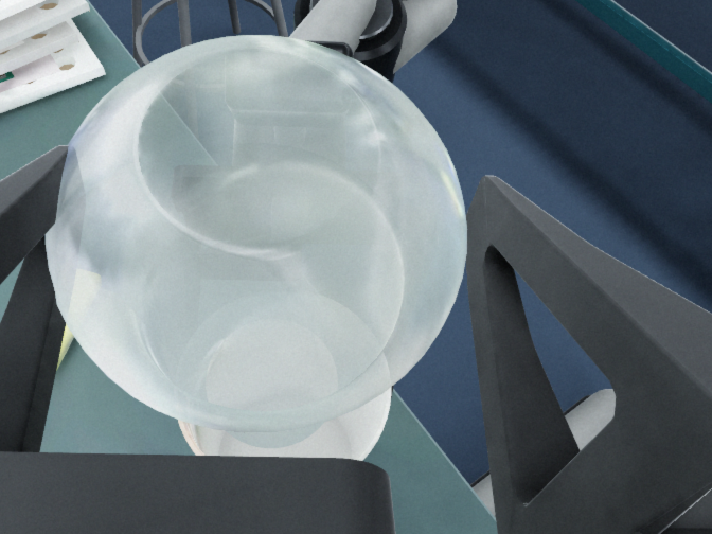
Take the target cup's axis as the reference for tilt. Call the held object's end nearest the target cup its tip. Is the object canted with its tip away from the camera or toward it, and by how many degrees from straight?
Tip away from the camera, 7°
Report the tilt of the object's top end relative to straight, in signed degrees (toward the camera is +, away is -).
+7°
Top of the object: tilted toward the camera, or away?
Toward
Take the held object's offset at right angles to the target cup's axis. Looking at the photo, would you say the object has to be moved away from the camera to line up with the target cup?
Yes
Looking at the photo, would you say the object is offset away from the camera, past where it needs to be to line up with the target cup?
No
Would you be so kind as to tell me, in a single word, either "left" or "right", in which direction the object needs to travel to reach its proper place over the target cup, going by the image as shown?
right
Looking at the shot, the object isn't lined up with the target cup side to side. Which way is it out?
Left
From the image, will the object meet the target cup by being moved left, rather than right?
No
